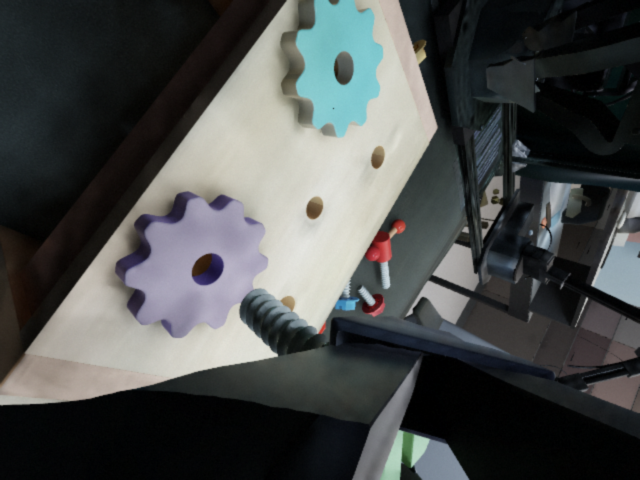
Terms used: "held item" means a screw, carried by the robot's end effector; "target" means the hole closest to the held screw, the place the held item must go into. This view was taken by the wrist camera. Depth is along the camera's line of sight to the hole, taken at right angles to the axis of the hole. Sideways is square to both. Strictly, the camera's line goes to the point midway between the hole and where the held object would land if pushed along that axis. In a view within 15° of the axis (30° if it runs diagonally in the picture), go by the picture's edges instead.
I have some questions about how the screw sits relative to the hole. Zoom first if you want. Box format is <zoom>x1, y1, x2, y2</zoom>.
<zoom>180, 200, 360, 380</zoom>
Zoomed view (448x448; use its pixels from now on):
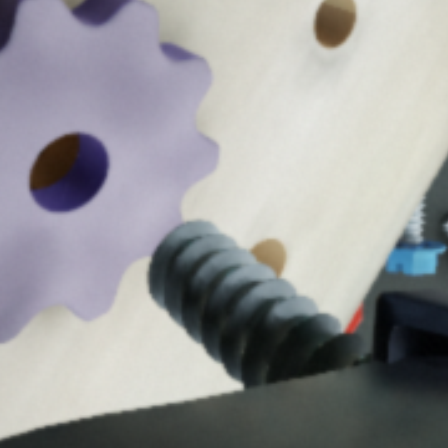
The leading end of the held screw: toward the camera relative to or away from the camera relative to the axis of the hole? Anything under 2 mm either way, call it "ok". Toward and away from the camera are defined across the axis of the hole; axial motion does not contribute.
Away
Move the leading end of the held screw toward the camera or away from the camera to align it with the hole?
Toward
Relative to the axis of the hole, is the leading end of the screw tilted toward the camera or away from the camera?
Away
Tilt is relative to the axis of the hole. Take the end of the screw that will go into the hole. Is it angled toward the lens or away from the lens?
Away from the lens
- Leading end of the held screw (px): [183, 254]
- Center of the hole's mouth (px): [70, 173]
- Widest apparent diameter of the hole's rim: 88 px
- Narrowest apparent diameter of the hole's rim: 69 px
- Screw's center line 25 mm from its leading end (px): [304, 358]
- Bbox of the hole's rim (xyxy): [29, 133, 108, 212]
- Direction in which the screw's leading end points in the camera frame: [-0.65, -0.30, 0.70]
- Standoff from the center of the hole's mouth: 0.0244 m
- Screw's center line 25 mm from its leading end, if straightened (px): [319, 355]
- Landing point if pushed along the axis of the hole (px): [85, 183]
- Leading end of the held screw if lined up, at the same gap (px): [168, 245]
